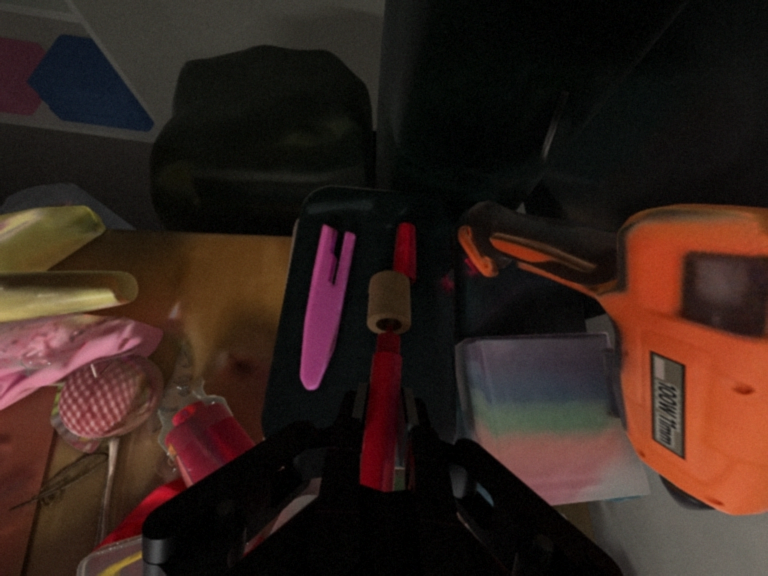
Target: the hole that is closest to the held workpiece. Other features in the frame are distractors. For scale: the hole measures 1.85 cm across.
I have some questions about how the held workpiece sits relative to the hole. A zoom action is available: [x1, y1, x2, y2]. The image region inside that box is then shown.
[340, 300, 450, 410]
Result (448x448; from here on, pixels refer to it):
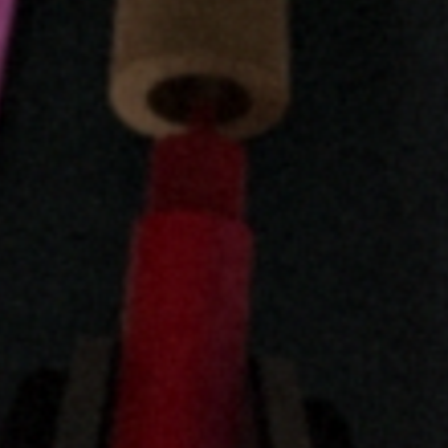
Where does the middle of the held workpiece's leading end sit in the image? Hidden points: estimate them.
x=203, y=101
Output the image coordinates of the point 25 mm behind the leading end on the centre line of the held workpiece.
x=191, y=246
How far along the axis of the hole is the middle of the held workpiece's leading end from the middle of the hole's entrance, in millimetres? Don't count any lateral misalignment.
0.9 mm
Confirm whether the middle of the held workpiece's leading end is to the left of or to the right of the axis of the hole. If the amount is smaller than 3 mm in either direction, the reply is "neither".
neither
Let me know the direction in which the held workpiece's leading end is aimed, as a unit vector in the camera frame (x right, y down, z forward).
[0.09, -0.84, 0.54]
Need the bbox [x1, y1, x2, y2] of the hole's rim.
[145, 73, 253, 128]
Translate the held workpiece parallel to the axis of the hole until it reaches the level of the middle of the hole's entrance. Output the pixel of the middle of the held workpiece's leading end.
x=203, y=96
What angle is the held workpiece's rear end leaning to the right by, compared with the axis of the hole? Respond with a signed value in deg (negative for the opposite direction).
-3
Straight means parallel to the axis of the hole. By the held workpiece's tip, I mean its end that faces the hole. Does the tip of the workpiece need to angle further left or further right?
Further left
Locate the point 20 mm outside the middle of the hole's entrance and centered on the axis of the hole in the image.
x=196, y=211
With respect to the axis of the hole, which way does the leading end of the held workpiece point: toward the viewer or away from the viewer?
Toward
